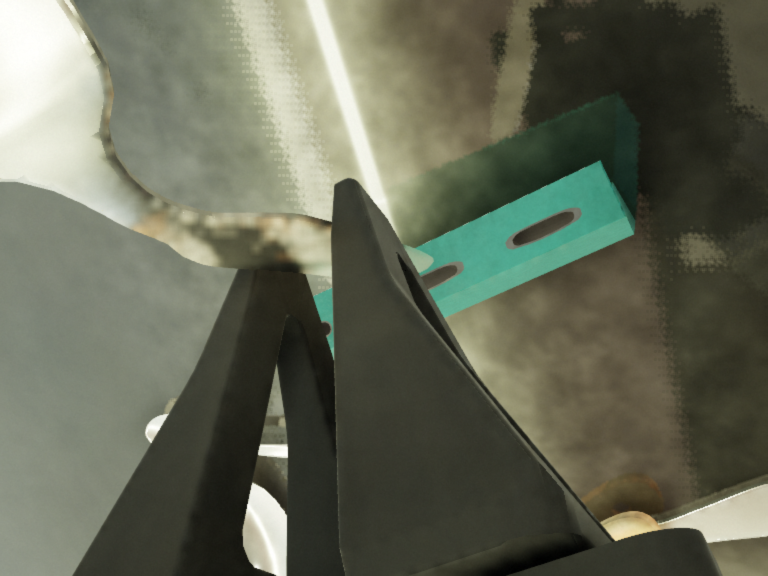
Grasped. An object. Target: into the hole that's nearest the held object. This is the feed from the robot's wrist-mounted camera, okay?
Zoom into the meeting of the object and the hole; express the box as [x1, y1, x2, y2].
[380, 210, 480, 310]
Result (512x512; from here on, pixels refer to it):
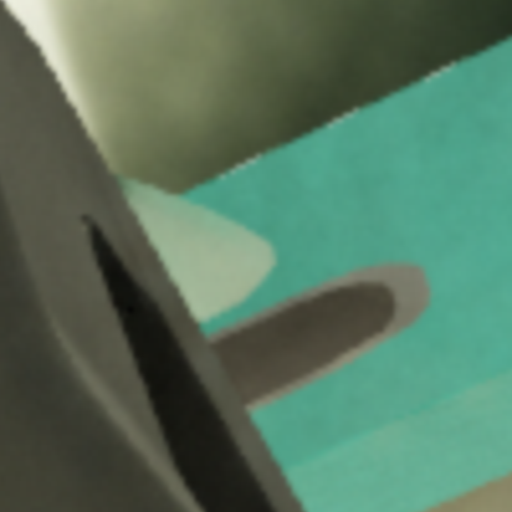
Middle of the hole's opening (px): [250, 364]
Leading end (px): [194, 314]
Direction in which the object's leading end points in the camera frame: [0.33, 0.05, 0.94]
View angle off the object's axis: 18 deg
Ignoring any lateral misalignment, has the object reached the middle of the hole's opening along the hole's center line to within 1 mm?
No
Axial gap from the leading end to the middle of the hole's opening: 10 mm
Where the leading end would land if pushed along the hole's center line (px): [255, 328]
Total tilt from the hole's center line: 0 deg
